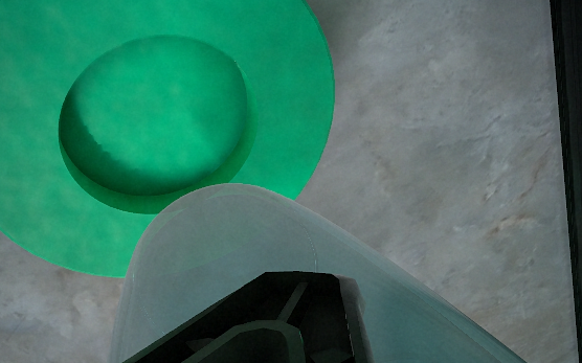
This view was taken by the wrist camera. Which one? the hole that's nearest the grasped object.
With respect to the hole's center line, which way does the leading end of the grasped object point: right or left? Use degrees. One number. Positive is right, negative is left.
0
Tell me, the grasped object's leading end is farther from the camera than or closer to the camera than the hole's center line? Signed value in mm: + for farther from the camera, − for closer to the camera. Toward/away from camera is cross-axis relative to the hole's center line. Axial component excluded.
34.3
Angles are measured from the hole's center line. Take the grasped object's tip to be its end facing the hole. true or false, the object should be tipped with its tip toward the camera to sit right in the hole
true
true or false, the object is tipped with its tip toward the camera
false
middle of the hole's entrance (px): [164, 131]
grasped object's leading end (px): [225, 269]
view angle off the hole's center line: 29 degrees
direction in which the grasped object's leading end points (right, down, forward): [-0.26, -0.29, 0.92]
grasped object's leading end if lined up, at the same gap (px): [187, 184]
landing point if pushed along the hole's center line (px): [199, 211]
